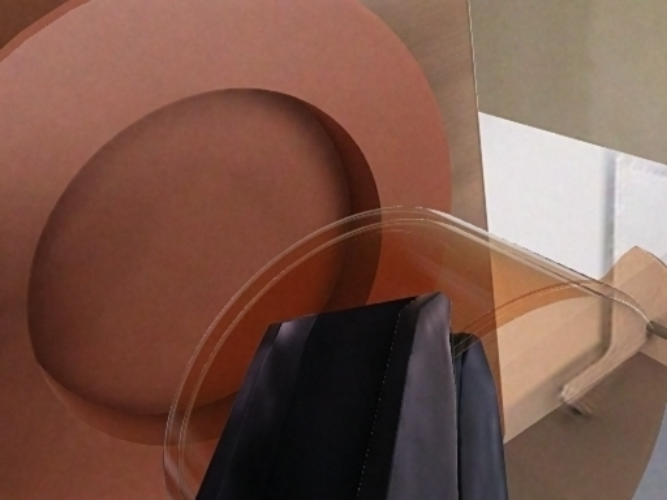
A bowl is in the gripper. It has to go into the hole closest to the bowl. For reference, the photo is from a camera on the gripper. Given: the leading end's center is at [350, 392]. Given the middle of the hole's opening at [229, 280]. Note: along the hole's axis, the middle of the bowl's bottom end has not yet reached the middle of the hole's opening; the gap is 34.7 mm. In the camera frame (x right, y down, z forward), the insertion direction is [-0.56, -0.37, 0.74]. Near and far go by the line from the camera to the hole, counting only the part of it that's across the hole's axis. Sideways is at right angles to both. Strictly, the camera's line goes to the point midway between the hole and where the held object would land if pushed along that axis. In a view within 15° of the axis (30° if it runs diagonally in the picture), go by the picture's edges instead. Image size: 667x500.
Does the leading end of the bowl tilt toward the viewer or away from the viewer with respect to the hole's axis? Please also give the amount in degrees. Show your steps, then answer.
Leading end at [350, 392]
10 mm back along its center line: [381, 420]
If it were straight, that would be at [381, 419]
The difference has a component of 0.5 px away from the viewer
At about 3.29 px/mm, that's 0.5 / 3.29 = 0.2 mm
Its rear end leans asin(0.2 / 10) = 1° that way, so its leading end points toward the viewer
Answer: Toward, 1°
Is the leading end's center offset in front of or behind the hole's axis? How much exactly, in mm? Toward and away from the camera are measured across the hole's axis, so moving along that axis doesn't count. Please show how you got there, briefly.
Leading end at [350, 392], hole at [229, 280]
Gap along the axis ≈ 34.7 mm
Pushed straight in, it lands at [264, 314]
Its miss has a component of 48.6 px away from the viewer
Scale that way ≈ 3.45 px/mm
Offset = 48.6 / 3.45 = 14.1 mm
Answer: Behind, 14.1 mm
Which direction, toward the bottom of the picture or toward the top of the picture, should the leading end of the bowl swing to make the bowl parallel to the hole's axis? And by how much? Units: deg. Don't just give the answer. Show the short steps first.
Leading end at [350, 392]
10 mm back along its center line: [381, 420]
If it were straight, that would be at [381, 419]
The difference has a component of 0.7 px toward the bottom of the picture
At about 5.42 px/mm, that's 0.7 / 5.42 = 0.1 mm
Its rear end leans asin(0.1 / 10) = 1° that way, so its leading end points toward the top of the picture
Answer: Down, 1°
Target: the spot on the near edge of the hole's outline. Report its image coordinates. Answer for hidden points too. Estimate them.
[91, 156]
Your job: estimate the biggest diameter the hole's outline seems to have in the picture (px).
393 px
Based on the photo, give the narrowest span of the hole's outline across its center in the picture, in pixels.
314 px
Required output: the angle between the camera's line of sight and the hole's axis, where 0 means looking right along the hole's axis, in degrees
37°
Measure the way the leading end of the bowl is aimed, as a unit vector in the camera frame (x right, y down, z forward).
[-0.56, -0.39, 0.73]
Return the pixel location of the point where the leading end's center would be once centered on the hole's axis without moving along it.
[315, 357]
